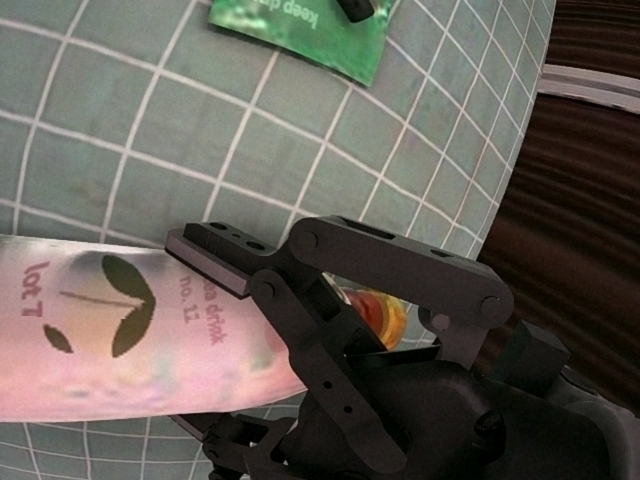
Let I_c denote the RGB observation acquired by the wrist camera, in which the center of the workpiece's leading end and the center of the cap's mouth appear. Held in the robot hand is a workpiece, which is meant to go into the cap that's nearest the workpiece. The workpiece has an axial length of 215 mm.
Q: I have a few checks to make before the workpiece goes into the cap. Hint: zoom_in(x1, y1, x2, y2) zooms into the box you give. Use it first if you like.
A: zoom_in(150, 190, 420, 460)
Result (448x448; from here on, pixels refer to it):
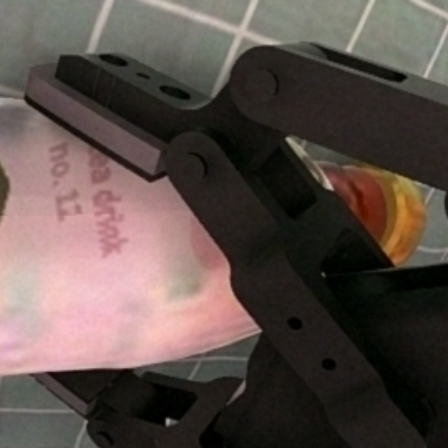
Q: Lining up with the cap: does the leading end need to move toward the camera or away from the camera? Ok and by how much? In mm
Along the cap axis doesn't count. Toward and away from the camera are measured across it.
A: 0 mm
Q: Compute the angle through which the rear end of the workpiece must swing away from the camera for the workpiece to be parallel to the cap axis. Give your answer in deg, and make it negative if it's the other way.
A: +5
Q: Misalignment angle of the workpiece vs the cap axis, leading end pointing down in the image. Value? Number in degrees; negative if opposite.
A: -12
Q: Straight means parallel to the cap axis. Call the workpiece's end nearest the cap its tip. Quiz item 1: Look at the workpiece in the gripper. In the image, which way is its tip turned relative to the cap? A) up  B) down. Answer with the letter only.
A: A
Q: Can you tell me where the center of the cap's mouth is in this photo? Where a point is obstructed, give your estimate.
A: (358, 215)
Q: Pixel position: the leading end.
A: (348, 213)
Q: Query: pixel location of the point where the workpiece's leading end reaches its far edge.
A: (313, 206)
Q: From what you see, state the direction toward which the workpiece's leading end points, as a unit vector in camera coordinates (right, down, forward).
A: [0.71, 0.10, 0.69]
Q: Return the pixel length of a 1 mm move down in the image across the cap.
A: 2.7
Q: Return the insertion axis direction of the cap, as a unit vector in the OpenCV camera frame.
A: [0.74, 0.31, 0.60]
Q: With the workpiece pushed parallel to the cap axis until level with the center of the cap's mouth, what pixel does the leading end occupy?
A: (359, 215)
